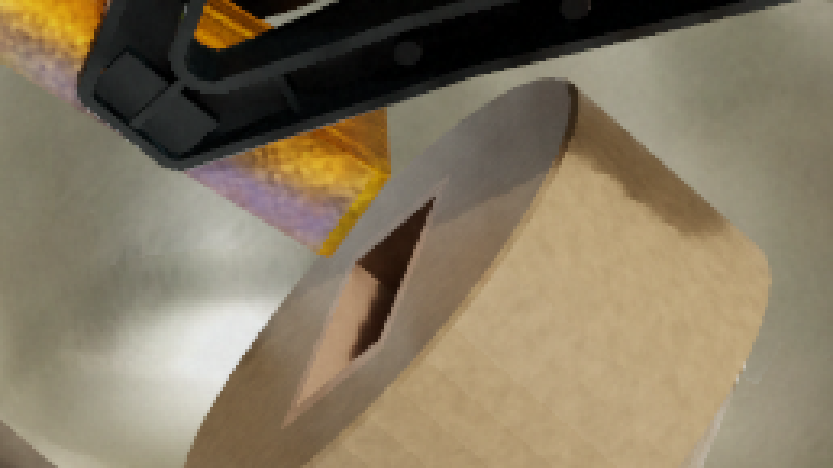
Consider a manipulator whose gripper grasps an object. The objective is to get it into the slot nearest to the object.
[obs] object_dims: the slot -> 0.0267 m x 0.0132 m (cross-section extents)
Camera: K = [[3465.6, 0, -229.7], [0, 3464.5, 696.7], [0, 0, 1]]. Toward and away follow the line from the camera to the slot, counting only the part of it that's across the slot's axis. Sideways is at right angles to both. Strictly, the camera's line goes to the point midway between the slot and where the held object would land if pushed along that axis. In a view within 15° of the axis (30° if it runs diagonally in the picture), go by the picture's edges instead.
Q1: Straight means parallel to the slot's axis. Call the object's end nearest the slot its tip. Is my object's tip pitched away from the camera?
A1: No.
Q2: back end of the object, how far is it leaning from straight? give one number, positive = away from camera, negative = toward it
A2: +3°
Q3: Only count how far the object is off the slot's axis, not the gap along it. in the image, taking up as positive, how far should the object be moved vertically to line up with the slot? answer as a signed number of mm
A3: -9 mm
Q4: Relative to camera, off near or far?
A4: Far
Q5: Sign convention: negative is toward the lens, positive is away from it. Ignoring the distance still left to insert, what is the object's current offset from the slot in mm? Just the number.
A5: 4
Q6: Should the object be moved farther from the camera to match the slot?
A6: No
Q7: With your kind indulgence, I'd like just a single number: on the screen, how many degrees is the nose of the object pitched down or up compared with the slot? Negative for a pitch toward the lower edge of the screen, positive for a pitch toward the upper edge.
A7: +8°
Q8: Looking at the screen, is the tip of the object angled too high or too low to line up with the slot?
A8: Too high
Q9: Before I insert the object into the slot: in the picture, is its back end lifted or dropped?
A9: Dropped
